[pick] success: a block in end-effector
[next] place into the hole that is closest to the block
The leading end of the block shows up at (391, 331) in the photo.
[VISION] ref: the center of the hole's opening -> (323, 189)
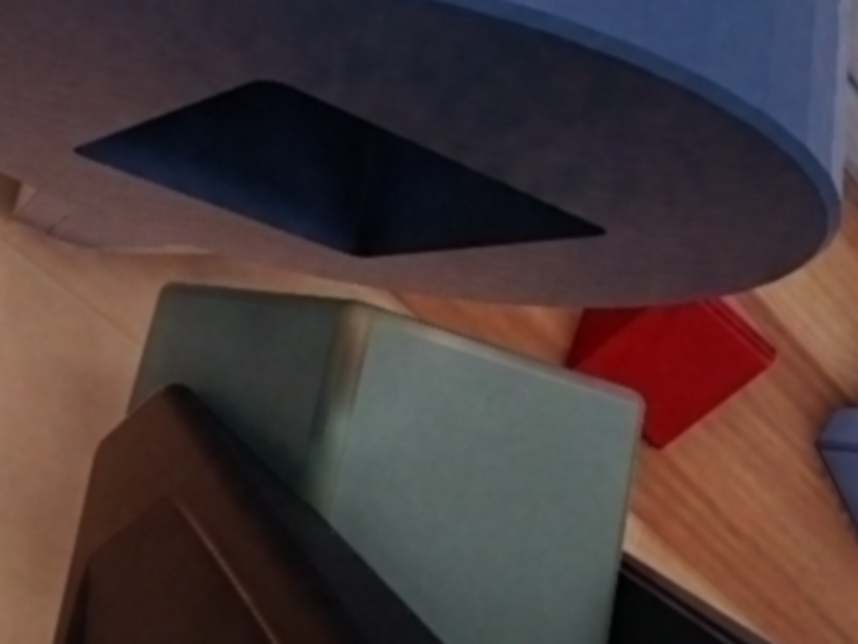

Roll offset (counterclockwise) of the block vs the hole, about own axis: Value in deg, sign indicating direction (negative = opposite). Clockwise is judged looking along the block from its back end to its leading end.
-0.1
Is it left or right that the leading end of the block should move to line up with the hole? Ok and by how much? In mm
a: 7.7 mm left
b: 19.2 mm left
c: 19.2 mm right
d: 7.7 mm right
a
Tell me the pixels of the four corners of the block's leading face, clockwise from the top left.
(157, 275), (354, 293), (655, 395), (414, 355)
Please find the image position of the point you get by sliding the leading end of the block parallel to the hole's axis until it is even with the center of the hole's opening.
(411, 217)
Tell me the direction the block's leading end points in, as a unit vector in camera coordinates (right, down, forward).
[0.25, -0.94, 0.23]
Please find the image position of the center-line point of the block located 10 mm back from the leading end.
(363, 454)
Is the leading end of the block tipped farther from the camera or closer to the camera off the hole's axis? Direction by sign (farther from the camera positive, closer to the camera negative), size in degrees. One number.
-4.4
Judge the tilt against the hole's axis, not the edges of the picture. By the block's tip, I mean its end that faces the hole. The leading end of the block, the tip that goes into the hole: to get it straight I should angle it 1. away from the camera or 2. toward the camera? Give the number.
1
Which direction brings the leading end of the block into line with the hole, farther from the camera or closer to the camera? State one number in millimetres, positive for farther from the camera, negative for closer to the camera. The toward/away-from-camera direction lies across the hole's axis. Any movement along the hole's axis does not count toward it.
-3.2
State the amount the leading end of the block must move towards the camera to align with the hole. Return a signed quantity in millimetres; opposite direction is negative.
3.2
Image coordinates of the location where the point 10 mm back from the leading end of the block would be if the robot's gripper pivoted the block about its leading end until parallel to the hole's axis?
(369, 455)
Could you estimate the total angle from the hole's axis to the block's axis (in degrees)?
5.0
